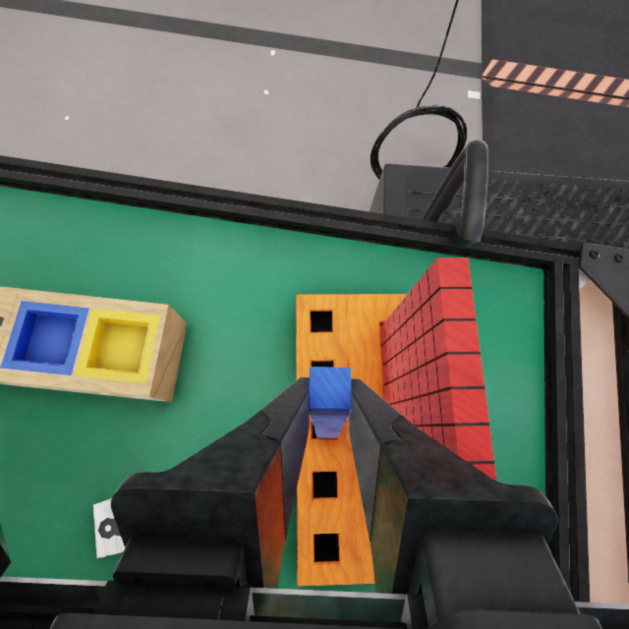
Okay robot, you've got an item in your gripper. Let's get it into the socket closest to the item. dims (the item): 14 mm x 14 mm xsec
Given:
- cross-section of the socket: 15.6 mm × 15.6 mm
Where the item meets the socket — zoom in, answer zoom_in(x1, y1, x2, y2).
zoom_in(280, 390, 380, 490)
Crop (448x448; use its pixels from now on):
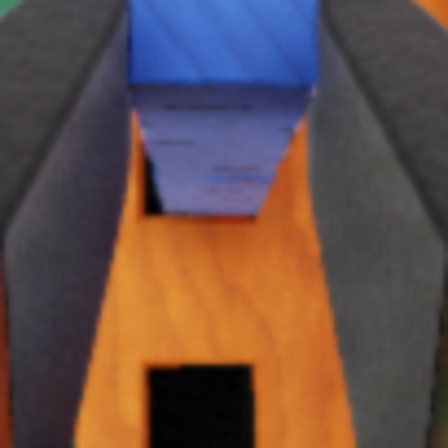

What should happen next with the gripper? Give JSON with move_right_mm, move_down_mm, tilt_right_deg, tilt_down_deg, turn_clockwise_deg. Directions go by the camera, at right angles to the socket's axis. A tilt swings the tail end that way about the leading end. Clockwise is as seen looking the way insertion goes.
{"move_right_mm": -2.1, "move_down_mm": -0.3, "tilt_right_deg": 4, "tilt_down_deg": 5, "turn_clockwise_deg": -2}

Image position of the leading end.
(211, 163)

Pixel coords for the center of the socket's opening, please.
(195, 161)

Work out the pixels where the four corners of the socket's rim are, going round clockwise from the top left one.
(139, 105), (249, 103), (252, 218), (141, 220)

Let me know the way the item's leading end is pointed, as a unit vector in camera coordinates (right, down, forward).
[0.02, 0.35, 0.94]

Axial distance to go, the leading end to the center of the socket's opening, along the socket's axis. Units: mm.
Unclear when looking along the axis: probably 0 to 23 mm. A look from the side would help.

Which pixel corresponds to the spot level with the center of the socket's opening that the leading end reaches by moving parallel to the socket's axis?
(210, 163)
